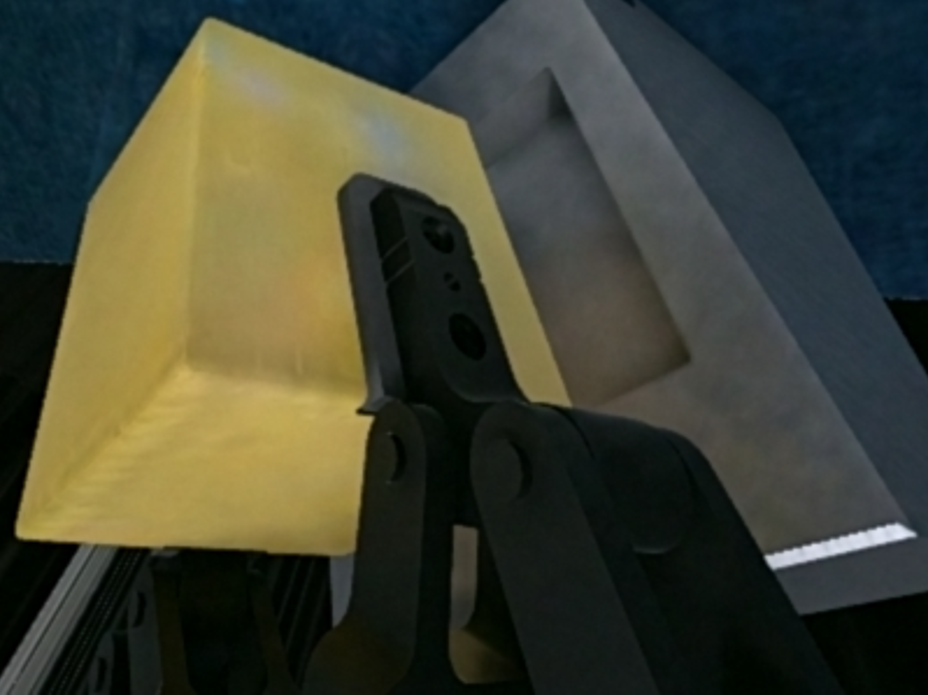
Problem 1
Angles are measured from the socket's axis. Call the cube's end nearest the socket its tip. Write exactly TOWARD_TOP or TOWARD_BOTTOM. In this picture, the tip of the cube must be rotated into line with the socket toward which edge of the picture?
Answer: TOWARD_BOTTOM

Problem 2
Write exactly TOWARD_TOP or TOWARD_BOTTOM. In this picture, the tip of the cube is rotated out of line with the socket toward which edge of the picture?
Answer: TOWARD_TOP

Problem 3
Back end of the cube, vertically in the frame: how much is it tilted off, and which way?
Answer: 4°, down

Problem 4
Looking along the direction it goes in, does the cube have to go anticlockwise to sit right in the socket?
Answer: No

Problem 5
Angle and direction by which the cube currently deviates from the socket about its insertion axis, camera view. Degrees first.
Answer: 2° counterclockwise

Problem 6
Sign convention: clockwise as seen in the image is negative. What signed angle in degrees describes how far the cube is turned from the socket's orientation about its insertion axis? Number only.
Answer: 2

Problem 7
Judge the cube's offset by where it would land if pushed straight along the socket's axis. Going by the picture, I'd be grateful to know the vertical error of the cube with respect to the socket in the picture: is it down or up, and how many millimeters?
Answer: Down, 18 mm
